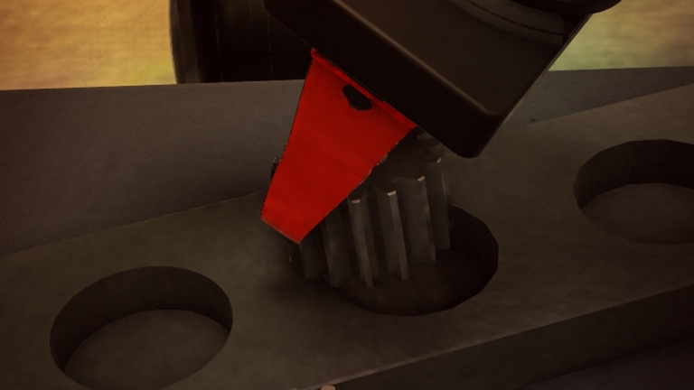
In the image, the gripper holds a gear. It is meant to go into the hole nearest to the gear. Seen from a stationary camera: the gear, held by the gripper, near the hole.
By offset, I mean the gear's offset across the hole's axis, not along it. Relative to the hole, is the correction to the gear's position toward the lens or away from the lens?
Toward the lens
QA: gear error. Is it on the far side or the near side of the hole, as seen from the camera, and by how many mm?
Far side, 2.4 mm
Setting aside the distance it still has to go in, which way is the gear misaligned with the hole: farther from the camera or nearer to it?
Farther
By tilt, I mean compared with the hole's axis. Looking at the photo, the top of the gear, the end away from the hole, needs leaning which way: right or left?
right
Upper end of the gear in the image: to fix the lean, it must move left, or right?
right
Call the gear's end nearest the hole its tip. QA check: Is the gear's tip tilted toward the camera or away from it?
The tip is tilted 6° toward the camera.
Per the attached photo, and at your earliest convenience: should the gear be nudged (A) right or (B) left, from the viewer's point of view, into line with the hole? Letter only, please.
A
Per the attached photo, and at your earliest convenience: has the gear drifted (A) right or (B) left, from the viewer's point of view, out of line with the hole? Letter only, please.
B
